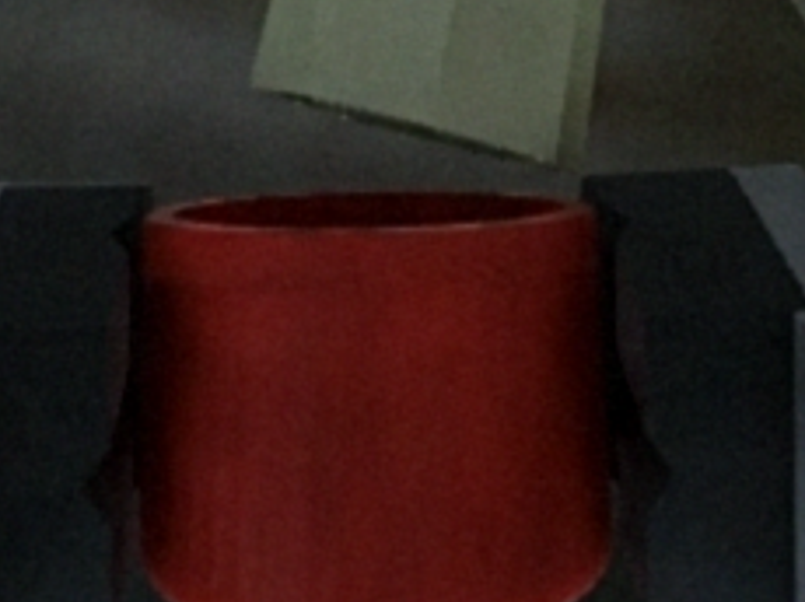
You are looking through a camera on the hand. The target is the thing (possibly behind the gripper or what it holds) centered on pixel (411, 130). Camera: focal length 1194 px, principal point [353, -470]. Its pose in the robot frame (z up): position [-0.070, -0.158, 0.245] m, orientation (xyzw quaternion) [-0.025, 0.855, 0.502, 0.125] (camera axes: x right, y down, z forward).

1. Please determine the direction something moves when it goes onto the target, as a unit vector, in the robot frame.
[0.00, 0.00, -1.00]

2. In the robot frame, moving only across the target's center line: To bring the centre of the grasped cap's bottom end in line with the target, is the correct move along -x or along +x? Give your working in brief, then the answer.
Move right ≈ 1.9 mm, along [-1.00, 0.06, 0.00]
Move farther from the camera ≈ 6.7 mm, along [0.06, 1.00, 0.00]
x: 1.9 × -1.0 + 6.7 × 0.06 = -1.5 mm
=> -x

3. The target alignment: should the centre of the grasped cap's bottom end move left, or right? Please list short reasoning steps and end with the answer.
Leading end at [368, 207], target at [411, 130]
Gap along the axis ≈ 5.6 mm
Pushed straight on, it lands at [387, 119]
Its miss has a component of 25.8 px left
Scale that way ≈ 13.86 px/mm
Offset = 25.8 / 13.86 = 1.9 mm
=> right

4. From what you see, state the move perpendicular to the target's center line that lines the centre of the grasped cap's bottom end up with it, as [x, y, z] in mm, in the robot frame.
[-1.5, 6.8, 0.0]

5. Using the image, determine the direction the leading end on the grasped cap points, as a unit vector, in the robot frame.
[0.25, -0.08, -0.96]

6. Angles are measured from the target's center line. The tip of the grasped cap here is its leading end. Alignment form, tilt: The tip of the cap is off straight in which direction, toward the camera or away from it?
The tip is off straight by 4° toward the camera.

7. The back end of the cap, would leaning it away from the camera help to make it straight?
No

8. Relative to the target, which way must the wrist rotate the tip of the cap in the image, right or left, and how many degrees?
Right, 15 degrees

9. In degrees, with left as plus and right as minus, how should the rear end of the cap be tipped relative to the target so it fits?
+15°
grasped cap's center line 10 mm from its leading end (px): [372, 384]
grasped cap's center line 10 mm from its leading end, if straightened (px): [332, 380]
